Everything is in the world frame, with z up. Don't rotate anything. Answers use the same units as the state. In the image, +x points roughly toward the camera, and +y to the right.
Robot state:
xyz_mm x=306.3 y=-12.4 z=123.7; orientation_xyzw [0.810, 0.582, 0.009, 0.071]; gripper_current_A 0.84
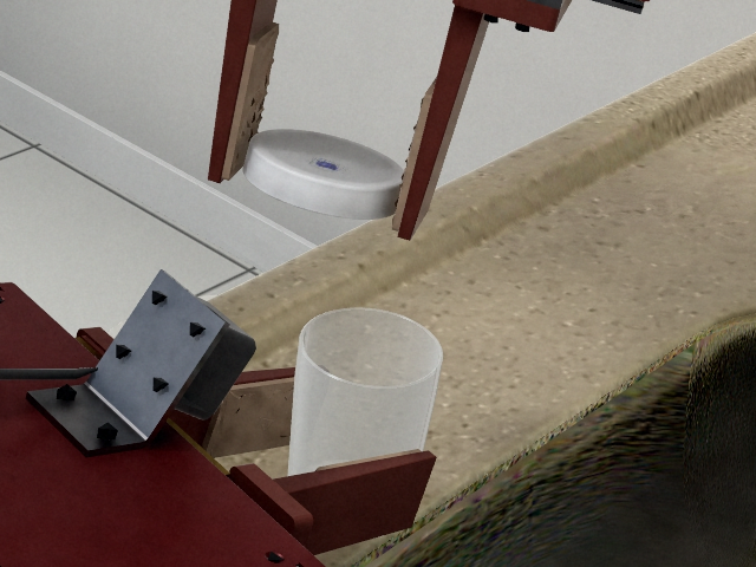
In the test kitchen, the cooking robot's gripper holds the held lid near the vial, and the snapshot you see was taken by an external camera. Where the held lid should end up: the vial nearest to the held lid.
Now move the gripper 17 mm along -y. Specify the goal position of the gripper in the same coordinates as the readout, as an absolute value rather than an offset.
x=306.3 y=-29.4 z=123.7
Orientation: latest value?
[0.810, 0.582, 0.009, 0.071]
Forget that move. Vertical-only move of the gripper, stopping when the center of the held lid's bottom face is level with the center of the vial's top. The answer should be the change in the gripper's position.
x=0.0 y=0.0 z=-37.7
